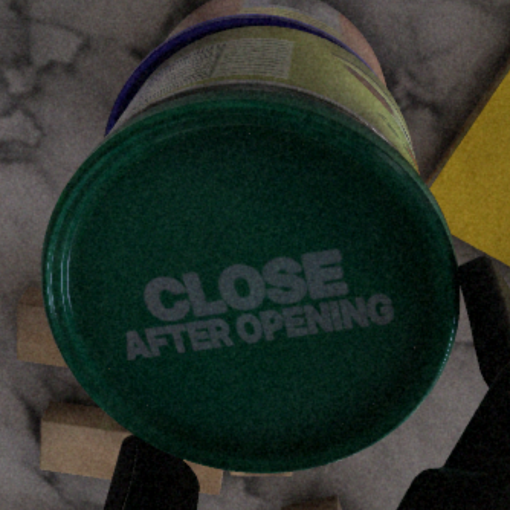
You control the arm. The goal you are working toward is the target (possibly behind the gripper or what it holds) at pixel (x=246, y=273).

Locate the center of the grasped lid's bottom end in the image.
[249, 293]
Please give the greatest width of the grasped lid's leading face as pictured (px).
413 px
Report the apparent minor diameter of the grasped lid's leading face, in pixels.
361 px
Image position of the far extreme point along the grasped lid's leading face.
[223, 452]
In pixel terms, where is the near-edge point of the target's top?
[277, 83]
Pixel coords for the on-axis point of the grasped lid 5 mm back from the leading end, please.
[246, 304]
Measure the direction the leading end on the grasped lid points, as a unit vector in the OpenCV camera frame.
[0.12, -0.49, 0.86]
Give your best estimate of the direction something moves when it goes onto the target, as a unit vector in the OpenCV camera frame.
[0.06, -0.46, 0.88]
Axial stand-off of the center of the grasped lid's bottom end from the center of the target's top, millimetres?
10.5 mm
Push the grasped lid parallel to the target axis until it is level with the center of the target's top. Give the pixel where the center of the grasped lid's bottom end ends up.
[252, 272]
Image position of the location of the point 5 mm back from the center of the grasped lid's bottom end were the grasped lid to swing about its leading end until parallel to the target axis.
[247, 303]
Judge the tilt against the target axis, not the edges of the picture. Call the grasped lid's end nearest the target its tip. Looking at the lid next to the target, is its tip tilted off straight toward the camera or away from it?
Its tip is tilted off toward the camera.
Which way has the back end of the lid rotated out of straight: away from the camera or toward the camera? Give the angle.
Away from the camera, 2°
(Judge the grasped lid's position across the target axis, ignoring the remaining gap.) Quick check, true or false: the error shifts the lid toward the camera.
True
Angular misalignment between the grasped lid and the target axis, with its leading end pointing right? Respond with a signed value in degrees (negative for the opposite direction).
3
